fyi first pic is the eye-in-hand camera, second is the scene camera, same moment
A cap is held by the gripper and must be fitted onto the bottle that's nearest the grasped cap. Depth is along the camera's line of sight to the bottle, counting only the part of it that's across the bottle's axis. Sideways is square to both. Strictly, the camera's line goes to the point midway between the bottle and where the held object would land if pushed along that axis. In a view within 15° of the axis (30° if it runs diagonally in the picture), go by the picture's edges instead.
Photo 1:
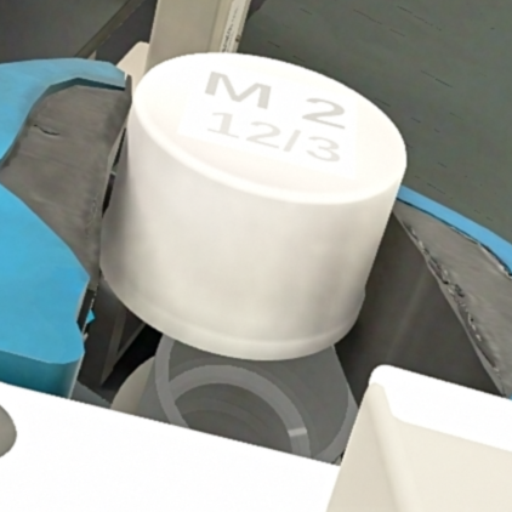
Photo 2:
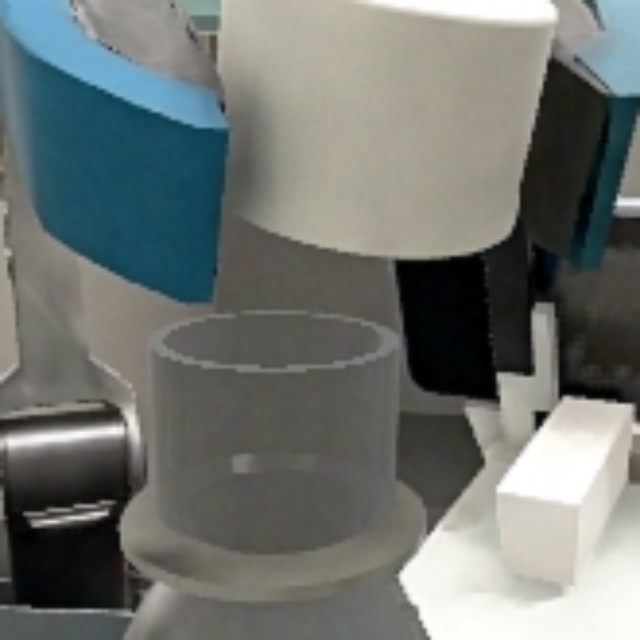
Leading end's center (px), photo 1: (230, 264)
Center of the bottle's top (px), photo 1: (259, 378)
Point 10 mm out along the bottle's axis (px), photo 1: (274, 348)
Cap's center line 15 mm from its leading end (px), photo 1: (252, 184)
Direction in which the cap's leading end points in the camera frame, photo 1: [-0.20, 0.85, 0.49]
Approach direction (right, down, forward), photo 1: [-0.18, 0.66, 0.72]
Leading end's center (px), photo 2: (362, 189)
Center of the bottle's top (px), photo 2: (276, 337)
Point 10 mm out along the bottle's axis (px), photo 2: (275, 266)
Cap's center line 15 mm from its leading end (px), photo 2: (379, 77)
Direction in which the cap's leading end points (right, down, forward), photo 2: [-0.16, 0.85, 0.50]
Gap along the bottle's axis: 2.1 cm
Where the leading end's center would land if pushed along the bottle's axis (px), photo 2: (359, 342)
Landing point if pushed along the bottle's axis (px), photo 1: (202, 335)
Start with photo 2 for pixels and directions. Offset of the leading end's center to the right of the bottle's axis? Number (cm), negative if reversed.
+1.2
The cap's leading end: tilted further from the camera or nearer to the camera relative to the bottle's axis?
Further
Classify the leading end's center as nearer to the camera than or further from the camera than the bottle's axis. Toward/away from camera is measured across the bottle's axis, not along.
Nearer
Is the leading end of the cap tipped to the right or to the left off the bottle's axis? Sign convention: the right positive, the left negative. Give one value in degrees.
-6
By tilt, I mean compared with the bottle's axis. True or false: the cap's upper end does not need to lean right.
true
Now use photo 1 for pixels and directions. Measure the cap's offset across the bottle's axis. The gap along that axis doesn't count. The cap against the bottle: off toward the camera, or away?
away
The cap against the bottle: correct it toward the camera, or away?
toward the camera
